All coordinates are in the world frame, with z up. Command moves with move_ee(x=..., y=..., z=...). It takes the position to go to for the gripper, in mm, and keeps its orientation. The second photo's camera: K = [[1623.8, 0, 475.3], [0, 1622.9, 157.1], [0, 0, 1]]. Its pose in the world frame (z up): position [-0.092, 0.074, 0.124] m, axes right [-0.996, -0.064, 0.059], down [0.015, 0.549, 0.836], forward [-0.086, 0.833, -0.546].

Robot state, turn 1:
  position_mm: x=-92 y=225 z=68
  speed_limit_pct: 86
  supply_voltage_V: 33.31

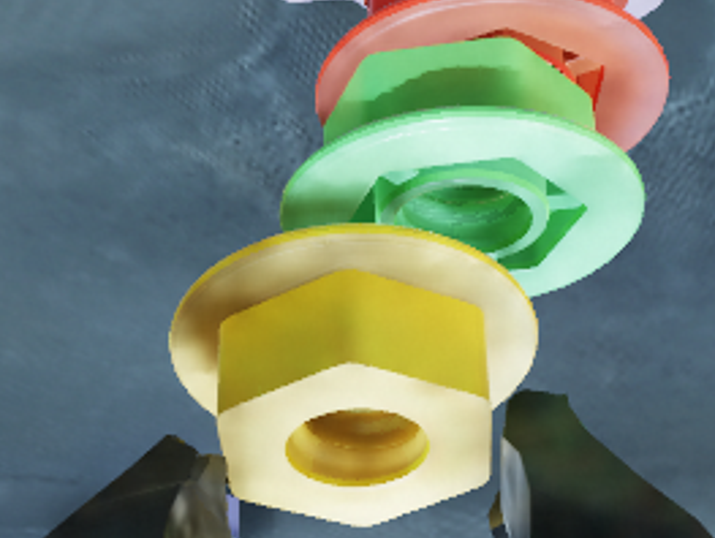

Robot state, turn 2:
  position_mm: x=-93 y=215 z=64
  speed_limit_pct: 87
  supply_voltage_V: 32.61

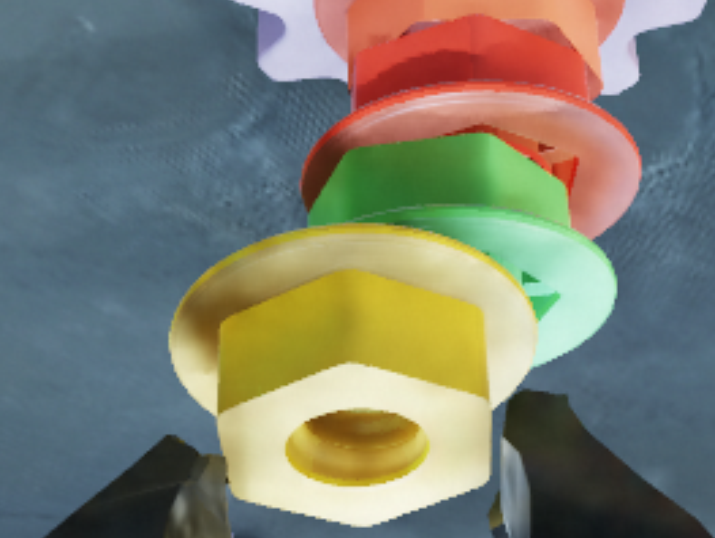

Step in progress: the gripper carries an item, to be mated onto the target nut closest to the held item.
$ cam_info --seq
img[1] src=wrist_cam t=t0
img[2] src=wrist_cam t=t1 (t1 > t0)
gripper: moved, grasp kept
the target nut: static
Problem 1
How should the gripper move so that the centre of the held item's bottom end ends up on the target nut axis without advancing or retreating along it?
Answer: move_ee(x=-102, y=218, z=64)
